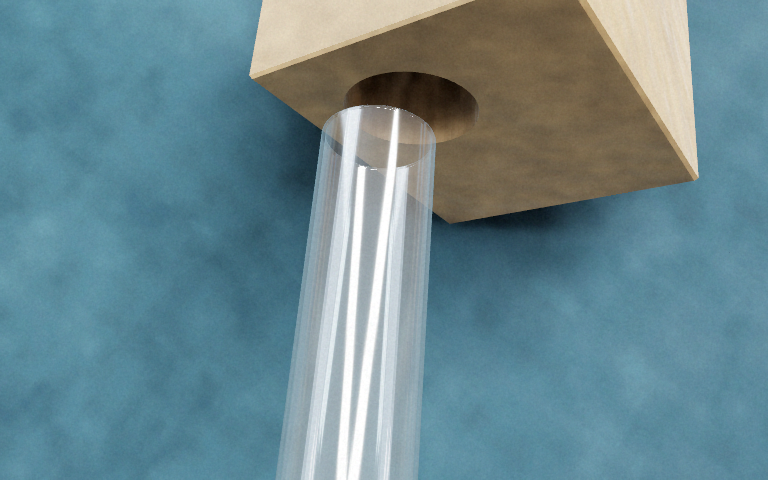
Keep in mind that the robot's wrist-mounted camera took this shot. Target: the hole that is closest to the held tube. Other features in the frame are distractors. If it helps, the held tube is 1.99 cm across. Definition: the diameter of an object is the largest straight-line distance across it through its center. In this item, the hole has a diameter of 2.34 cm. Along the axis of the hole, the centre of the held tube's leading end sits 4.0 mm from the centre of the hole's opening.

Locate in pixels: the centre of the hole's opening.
(411,110)
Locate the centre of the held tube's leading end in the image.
(378,138)
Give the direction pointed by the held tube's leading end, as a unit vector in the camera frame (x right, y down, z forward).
[0.07, -0.89, 0.45]
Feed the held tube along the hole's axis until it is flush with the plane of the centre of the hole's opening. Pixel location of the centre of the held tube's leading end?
(380,118)
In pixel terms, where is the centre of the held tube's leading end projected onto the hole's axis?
(409,131)
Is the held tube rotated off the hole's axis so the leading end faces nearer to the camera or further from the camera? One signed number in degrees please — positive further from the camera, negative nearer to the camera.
+5
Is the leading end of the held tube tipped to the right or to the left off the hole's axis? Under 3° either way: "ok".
ok
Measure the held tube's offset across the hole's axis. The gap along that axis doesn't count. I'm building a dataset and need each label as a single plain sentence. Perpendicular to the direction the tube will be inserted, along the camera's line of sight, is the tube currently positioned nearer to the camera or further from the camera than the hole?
It is positioned further from the camera.
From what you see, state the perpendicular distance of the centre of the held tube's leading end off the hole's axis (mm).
6 mm
